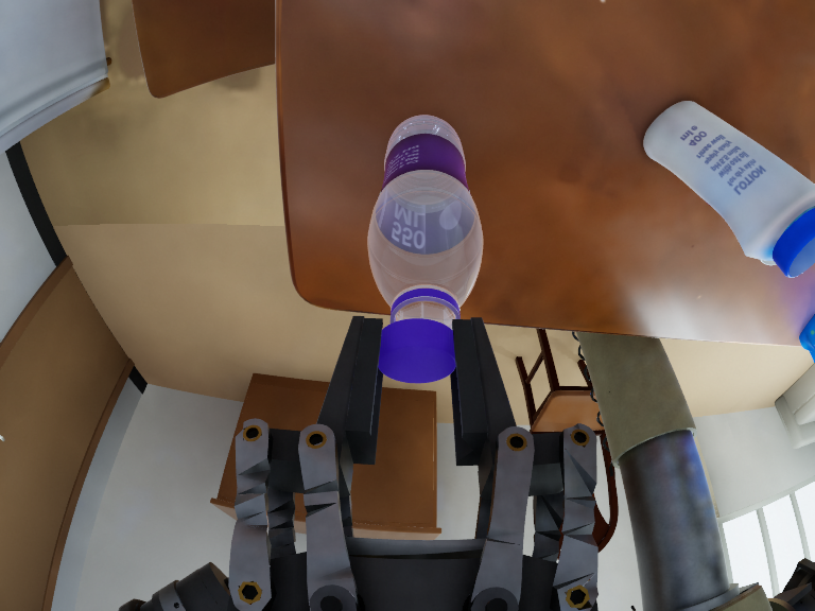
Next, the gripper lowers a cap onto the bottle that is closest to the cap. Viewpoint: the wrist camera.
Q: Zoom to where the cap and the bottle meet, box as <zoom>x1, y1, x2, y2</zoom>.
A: <zoom>350, 260, 490, 400</zoom>
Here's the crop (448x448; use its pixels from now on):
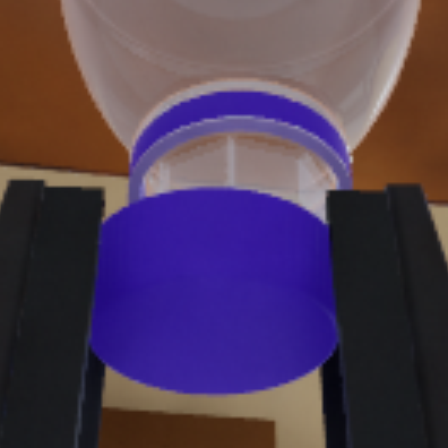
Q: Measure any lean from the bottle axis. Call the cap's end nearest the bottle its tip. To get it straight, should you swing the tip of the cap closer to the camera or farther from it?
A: farther
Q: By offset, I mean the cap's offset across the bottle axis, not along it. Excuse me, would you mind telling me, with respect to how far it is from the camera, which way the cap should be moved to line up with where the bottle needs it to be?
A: Farther from the camera
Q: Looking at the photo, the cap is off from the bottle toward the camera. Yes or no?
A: Yes
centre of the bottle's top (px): [240, 251]
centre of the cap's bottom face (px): [213, 261]
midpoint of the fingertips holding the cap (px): [214, 256]
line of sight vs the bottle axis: 50 degrees
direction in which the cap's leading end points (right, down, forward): [0.02, -0.78, 0.62]
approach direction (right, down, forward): [0.04, -0.71, 0.70]
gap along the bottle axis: 5 mm
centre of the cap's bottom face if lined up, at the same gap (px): [239, 279]
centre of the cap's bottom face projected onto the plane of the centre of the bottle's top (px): [214, 233]
